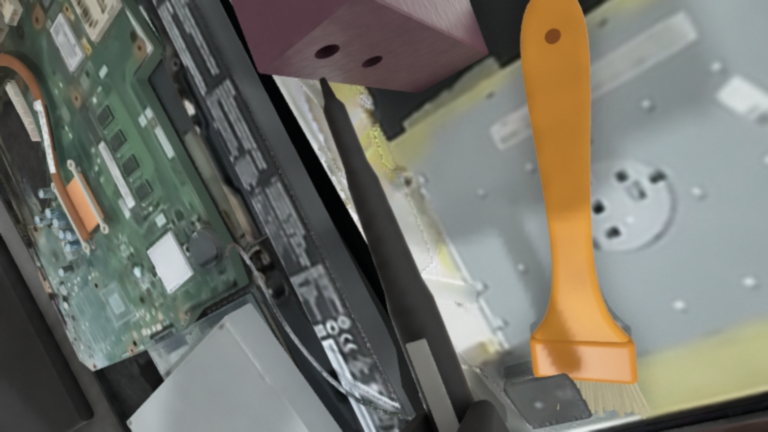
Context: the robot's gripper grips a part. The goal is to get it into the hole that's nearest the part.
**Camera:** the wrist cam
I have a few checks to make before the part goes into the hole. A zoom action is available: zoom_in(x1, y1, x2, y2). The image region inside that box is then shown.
zoom_in(210, 40, 420, 250)
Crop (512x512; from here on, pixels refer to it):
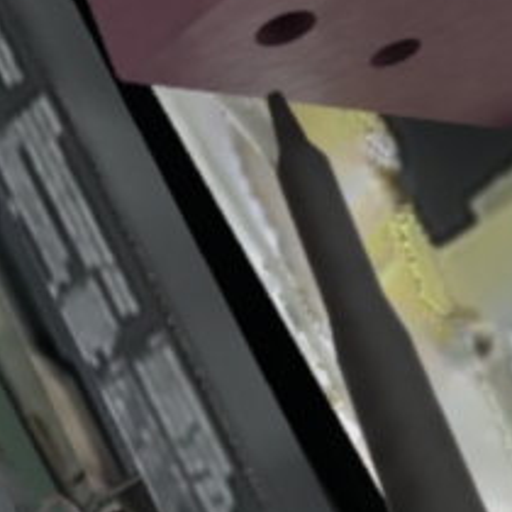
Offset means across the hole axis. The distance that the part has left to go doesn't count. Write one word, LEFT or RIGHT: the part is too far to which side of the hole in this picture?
LEFT
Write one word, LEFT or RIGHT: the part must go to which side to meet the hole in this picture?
RIGHT
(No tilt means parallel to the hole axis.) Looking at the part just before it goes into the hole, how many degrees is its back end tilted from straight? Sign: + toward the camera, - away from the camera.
+8°
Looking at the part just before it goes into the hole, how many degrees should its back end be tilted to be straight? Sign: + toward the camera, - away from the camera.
-8°
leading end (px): (273, 95)
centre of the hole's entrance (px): (285, 28)
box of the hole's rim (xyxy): [254, 10, 316, 46]
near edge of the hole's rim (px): (281, 14)
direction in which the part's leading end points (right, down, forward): [-0.37, -0.92, 0.12]
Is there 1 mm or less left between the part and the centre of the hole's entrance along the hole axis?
no
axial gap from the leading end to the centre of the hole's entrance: 4.9 mm
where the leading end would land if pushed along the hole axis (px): (253, 42)
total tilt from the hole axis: 8 degrees
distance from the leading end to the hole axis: 3.0 mm
